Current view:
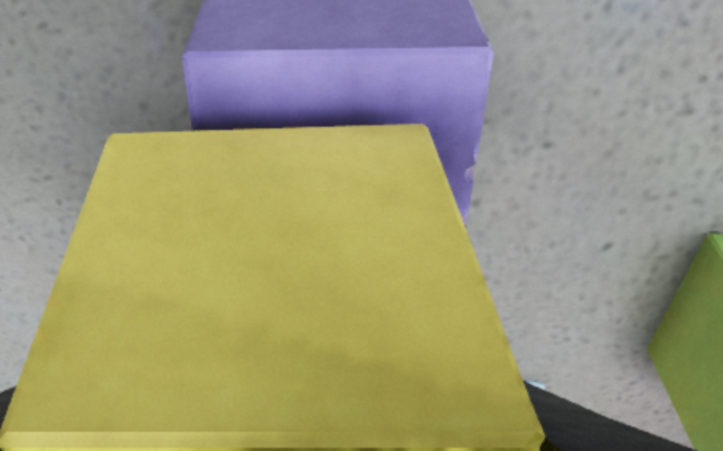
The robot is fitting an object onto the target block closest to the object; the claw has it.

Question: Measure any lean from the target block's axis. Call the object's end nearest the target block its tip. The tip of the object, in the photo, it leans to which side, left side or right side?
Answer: left
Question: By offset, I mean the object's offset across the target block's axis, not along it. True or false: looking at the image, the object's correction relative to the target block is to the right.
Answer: True
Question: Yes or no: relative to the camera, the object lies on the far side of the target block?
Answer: Yes
